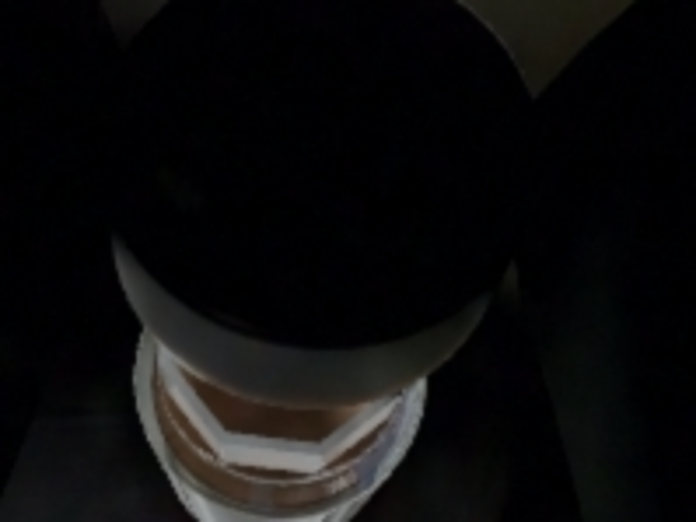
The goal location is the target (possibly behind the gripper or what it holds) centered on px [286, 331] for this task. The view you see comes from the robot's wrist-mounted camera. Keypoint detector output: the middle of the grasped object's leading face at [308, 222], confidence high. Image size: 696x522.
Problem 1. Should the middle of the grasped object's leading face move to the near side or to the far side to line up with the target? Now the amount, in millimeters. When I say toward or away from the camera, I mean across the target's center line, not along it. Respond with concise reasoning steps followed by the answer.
Bottom at [308, 222], target at [286, 331]
Gap along the axis ≈ 33.0 mm
Pushed straight on, it lands at [293, 315]
Its miss has a component of 16.6 px to the far side
Scale that way ≈ 7.93 px/mm
Offset = 16.6 / 7.93 = 2.1 mm
So: near side, 2.1 mm

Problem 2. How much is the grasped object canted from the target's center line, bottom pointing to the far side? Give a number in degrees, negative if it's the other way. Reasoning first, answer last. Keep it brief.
If it were straight, the grasped object would be seen about 20° from end-on
It's seen about 24° from end-on
Its tail end leans 24 - 20 = 4° to the far side, so its bottom points to the near side
So: -4
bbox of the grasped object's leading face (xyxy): [112, 56, 501, 411]
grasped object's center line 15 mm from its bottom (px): [320, 148]
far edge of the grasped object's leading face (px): [333, 59]
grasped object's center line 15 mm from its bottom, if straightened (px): [318, 159]
